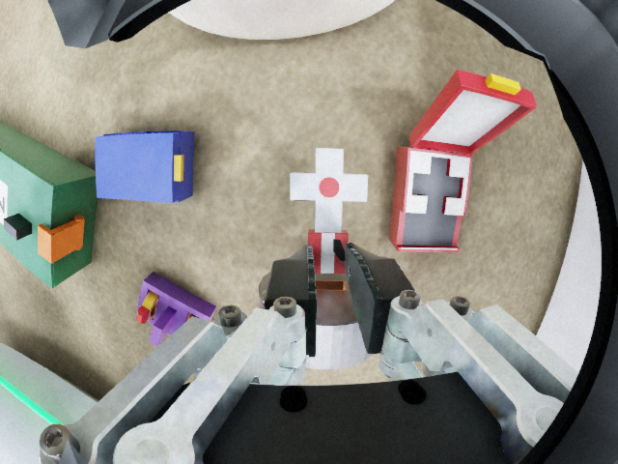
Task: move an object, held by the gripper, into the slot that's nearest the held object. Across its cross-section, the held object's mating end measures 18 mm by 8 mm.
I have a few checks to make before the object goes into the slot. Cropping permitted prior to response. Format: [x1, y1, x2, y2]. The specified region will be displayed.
[210, 90, 460, 340]
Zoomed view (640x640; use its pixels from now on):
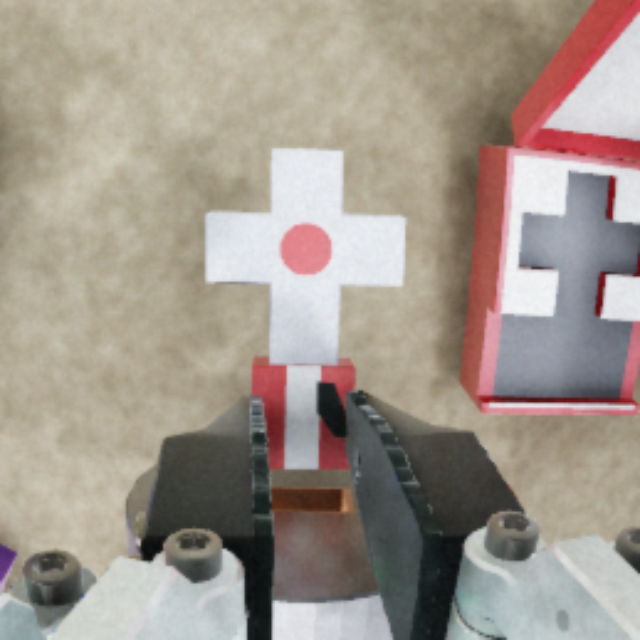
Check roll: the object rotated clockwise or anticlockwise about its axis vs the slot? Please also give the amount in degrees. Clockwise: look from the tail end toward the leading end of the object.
anticlockwise, 0.2 degrees
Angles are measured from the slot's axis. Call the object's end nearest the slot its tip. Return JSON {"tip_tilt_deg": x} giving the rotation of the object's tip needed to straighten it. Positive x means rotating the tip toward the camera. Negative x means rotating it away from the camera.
{"tip_tilt_deg": -3.8}
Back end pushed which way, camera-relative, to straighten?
Toward the camera.
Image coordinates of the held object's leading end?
(300, 461)
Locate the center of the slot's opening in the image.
(296, 499)
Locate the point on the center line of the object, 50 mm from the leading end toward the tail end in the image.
(306, 184)
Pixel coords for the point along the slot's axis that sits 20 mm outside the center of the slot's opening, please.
(301, 400)
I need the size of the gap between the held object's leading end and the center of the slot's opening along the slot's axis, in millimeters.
8 mm
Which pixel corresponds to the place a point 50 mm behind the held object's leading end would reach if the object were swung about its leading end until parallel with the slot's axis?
(312, 185)
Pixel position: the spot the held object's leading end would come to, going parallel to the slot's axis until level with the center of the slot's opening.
(298, 500)
